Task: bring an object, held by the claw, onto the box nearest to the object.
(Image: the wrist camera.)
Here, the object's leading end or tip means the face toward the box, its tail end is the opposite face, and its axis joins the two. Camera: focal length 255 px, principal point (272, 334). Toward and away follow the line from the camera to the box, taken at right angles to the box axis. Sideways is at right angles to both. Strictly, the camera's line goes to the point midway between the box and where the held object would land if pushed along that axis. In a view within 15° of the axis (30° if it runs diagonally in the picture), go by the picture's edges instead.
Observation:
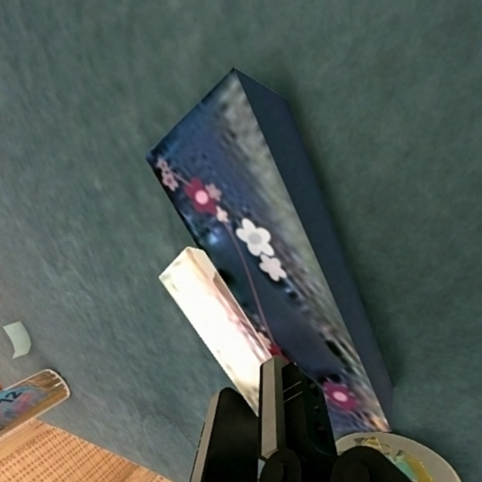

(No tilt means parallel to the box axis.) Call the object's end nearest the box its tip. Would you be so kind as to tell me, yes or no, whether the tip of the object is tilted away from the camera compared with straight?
Yes
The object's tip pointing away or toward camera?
away
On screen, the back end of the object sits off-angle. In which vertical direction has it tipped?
Up
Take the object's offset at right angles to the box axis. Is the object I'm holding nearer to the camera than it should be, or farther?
It's farther than it should be.
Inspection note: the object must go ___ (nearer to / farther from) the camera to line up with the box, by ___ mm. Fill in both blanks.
Nearer to, 11.4 mm
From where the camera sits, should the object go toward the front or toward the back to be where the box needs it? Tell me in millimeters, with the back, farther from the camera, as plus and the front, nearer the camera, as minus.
-11.4 mm
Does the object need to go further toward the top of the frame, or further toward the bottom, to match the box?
Further toward the top
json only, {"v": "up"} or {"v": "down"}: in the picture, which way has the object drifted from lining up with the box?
{"v": "down"}
